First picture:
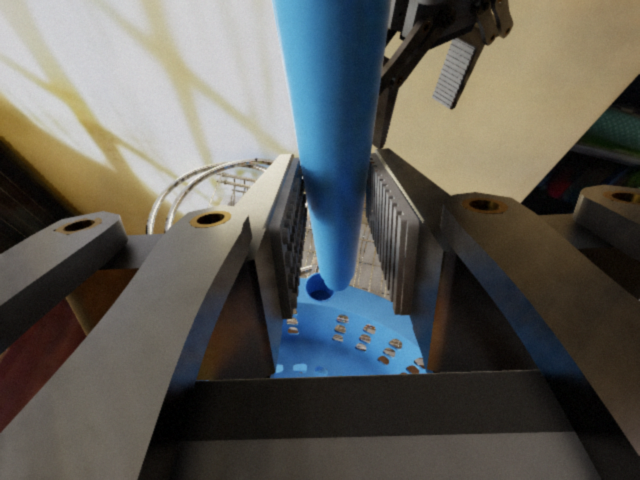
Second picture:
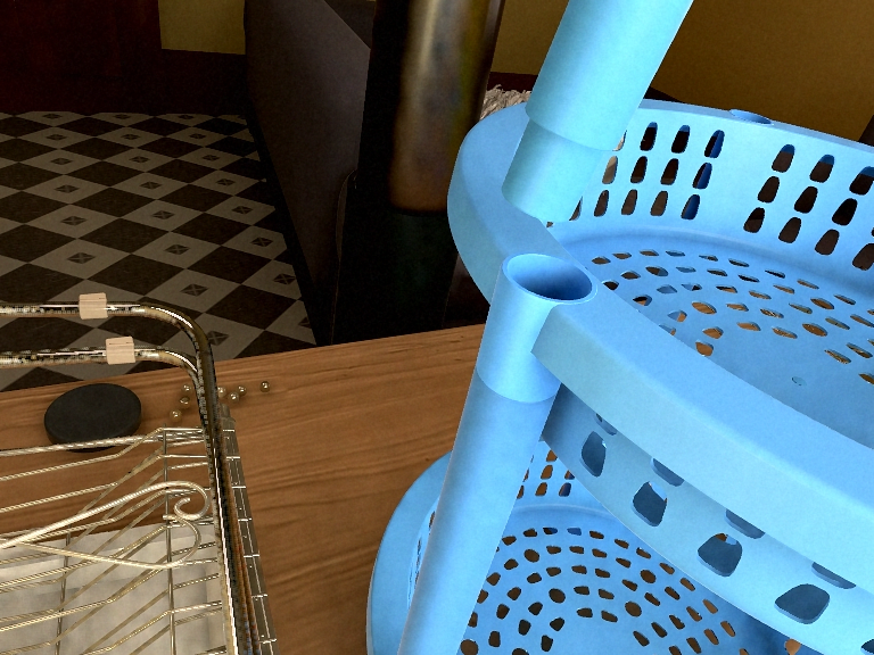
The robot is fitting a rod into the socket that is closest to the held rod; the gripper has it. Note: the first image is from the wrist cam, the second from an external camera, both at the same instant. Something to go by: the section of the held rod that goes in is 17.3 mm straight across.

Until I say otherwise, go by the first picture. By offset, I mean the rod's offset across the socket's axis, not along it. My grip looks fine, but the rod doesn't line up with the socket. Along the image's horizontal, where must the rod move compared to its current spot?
To the left of it.

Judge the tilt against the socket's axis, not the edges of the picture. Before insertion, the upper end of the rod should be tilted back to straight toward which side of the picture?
Right

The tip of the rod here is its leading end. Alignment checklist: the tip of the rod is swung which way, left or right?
right

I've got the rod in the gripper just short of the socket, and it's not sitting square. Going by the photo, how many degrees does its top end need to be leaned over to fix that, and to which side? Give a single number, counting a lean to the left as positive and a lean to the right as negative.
-4°

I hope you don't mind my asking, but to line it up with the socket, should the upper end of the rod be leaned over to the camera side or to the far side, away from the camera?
Far side
